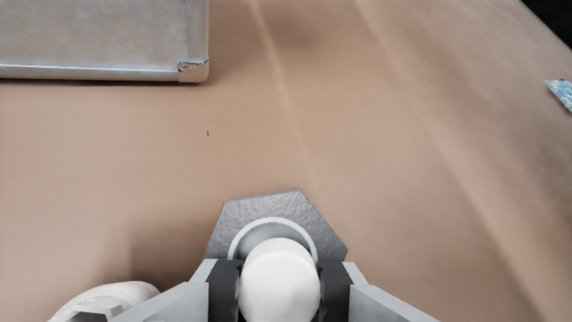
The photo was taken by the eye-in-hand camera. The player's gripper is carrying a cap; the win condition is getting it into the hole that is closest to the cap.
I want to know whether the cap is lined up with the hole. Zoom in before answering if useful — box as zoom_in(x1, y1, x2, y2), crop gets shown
zoom_in(190, 132, 380, 322)
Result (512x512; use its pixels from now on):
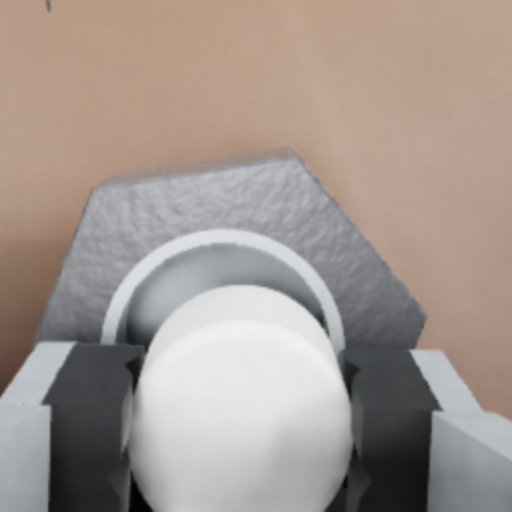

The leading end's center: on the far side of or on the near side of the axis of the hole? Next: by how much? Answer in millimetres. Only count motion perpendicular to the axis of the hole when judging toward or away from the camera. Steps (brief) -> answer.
Leading end at [240, 381], hole at [222, 351]
Gap along the axis ≈ 1.0 mm
Pushed straight in, it lands at [240, 377]
Its miss has a component of 25.1 px to the far side
Scale that way ≈ 6.53 px/mm
Offset = 25.1 / 6.53 = 3.8 mm
Answer: 3.8 mm to the far side

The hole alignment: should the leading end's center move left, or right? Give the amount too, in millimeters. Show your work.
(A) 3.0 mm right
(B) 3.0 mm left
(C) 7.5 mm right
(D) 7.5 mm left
Leading end at [240, 381], hole at [222, 351]
Gap along the axis ≈ 1.0 mm
Pushed straight in, it lands at [240, 377]
Its miss has a component of 19.6 px right
Scale that way ≈ 6.51 px/mm
Offset = 19.6 / 6.51 = 3.0 mm
Answer: B

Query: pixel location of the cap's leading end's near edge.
[246, 284]

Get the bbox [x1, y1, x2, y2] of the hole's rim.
[114, 243, 330, 459]

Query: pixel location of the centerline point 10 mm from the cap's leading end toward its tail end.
[240, 419]

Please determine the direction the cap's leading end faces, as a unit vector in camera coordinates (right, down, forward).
[-0.03, -0.01, 1.00]

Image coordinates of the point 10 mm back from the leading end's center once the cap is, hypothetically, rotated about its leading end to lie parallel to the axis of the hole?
[239, 419]

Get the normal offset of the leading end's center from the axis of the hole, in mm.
4.9
